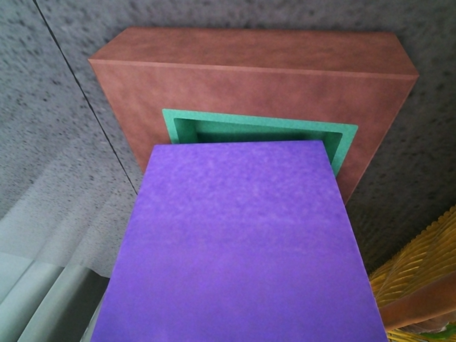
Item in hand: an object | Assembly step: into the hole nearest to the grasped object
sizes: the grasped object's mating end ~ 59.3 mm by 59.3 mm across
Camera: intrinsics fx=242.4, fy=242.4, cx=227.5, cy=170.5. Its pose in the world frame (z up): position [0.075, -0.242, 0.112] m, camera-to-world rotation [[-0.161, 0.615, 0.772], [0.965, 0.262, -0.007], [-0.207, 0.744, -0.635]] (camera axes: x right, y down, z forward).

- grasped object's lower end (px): (238, 190)
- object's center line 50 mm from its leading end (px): (239, 322)
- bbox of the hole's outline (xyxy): [172, 117, 343, 223]
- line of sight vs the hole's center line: 51.1°
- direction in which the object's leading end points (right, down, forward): [0.03, -0.76, 0.65]
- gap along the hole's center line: 5.3 mm
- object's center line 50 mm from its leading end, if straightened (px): (209, 318)
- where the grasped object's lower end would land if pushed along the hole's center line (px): (240, 181)
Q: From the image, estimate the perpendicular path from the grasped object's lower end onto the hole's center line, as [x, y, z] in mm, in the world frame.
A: [-3.9, 3.9, 0.0]
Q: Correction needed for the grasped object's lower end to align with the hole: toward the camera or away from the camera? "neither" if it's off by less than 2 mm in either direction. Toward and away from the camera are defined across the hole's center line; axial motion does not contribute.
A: toward
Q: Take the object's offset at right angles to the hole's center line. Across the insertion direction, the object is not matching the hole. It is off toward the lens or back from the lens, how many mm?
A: Back from the lens, 3.5 mm.
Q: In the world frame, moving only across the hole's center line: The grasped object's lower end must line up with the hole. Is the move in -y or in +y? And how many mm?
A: +y, 3.9 mm
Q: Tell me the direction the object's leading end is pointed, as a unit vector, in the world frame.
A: [0.04, -0.18, -0.98]
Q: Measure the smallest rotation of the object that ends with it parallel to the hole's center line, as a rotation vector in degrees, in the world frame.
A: [10, 2, 0]
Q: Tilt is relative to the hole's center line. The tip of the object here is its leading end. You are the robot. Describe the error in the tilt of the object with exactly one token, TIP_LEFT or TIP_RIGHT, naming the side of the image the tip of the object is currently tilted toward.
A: TIP_LEFT
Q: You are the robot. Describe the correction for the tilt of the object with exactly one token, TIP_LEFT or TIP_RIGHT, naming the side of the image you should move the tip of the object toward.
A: TIP_RIGHT
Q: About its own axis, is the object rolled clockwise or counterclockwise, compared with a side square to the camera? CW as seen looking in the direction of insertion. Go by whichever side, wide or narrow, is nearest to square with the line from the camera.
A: counterclockwise
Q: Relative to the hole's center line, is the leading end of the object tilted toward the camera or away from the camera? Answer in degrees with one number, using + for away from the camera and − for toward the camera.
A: 1.2
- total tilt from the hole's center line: 10.4°
